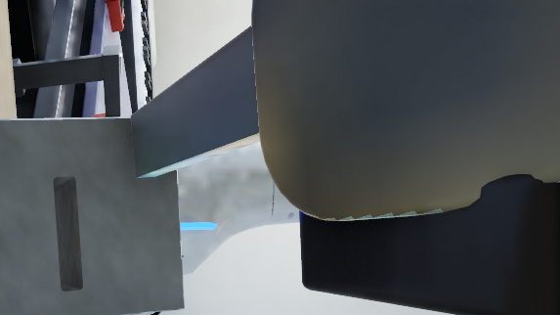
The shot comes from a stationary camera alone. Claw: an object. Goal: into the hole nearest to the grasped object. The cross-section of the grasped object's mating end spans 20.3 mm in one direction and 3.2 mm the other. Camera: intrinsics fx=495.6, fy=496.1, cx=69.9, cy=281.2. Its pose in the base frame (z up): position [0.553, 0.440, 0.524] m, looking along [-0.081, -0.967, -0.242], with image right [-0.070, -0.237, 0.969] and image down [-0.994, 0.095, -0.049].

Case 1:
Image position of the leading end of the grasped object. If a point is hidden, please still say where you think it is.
(143, 146)

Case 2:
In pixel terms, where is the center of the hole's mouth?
(68, 234)

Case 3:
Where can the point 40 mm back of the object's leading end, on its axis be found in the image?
(388, 13)

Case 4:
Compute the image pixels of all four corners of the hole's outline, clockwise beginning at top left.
(52, 177), (75, 176), (83, 289), (61, 291)

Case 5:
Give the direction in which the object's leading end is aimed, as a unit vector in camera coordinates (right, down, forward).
[-0.21, -0.07, 0.97]

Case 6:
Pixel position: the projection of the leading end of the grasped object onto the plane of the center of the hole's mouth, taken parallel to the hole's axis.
(93, 174)

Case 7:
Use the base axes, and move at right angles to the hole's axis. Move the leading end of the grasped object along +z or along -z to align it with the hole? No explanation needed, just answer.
-z

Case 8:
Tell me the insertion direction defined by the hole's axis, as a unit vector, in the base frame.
[0.00, -0.90, -0.44]

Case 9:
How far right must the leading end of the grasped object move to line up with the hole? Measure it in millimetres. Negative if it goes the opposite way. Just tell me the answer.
-5

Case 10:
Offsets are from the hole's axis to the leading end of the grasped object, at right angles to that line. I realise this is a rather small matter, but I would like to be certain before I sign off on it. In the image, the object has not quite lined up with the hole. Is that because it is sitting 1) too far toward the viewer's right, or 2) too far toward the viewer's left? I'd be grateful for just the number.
1

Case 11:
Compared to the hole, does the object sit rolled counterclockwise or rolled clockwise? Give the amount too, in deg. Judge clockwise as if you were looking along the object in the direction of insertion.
Counterclockwise, 2 degrees

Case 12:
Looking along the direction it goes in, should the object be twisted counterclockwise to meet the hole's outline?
No.

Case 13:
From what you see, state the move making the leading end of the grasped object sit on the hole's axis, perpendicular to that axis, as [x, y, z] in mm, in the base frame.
[-10.9, 2.5, -5.1]

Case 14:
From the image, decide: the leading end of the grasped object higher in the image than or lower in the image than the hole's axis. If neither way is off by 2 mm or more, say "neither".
Higher

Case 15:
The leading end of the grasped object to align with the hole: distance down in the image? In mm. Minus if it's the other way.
11

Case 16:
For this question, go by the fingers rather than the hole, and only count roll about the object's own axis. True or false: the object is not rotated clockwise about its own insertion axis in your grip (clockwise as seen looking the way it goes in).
True
